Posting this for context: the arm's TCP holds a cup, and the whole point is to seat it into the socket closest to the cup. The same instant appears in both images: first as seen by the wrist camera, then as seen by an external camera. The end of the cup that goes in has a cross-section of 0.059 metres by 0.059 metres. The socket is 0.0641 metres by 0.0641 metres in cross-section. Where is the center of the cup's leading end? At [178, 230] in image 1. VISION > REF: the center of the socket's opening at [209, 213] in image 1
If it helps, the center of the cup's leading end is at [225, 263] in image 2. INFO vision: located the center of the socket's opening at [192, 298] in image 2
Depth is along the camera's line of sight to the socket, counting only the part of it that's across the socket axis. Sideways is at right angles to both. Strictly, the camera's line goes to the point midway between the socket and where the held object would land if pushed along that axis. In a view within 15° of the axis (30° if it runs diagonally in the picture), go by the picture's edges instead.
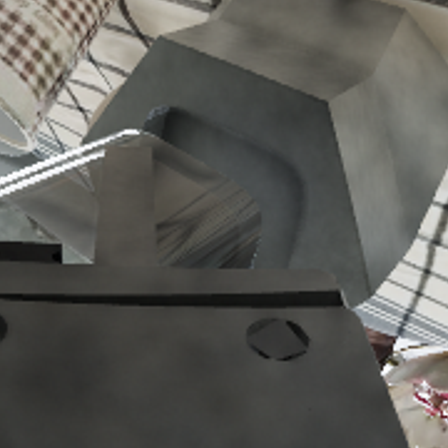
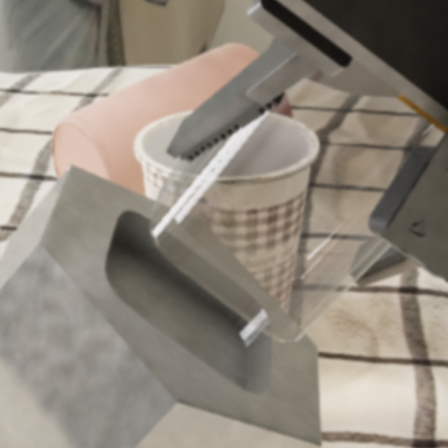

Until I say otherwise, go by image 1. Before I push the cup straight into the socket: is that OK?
No. Turn the cup 3° anticlockwise, as seen from its back end. Then slide it straight in.

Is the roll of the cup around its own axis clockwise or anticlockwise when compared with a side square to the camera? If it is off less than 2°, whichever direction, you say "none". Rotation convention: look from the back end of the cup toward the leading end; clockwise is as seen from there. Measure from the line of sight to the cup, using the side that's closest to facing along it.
anticlockwise
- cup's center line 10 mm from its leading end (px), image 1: [158, 243]
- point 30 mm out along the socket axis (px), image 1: [152, 250]
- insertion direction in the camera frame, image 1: [0.61, -0.30, 0.74]
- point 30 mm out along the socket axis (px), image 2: [253, 231]
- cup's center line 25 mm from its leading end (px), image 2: [276, 205]
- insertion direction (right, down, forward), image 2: [-0.63, 0.71, 0.31]
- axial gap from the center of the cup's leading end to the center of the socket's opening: 15.9 mm
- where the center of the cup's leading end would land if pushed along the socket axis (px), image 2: [193, 298]
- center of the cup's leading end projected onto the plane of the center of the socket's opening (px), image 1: [207, 212]
